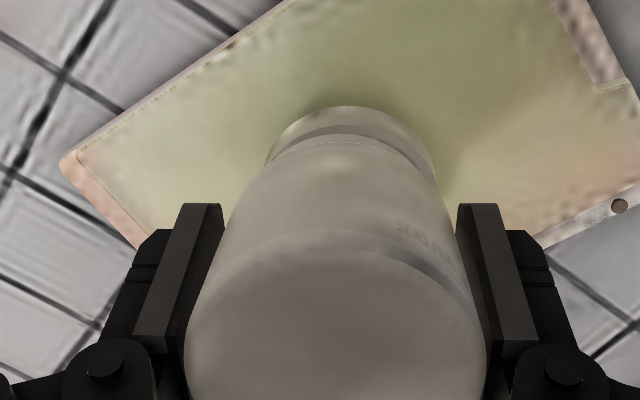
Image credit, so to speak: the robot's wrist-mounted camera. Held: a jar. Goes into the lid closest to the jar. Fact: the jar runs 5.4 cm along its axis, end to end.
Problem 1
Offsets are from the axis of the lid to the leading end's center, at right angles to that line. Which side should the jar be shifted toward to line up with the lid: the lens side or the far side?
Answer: the far side
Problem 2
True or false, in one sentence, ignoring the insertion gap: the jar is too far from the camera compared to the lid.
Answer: False, it is not too far from the camera.
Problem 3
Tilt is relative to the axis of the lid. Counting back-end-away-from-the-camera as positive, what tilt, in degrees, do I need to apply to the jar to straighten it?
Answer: 4.9 degrees
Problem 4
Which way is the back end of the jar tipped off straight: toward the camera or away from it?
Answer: The back end is tipped toward the camera.
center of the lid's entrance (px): (347, 208)
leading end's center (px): (341, 220)
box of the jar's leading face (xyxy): [250, 134, 433, 296]
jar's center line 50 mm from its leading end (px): (333, 362)
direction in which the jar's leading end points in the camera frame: [0.05, -0.42, 0.90]
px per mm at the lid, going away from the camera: 3.3
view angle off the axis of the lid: 30.8°
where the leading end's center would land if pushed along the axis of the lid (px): (342, 184)
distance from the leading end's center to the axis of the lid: 0.0073 m
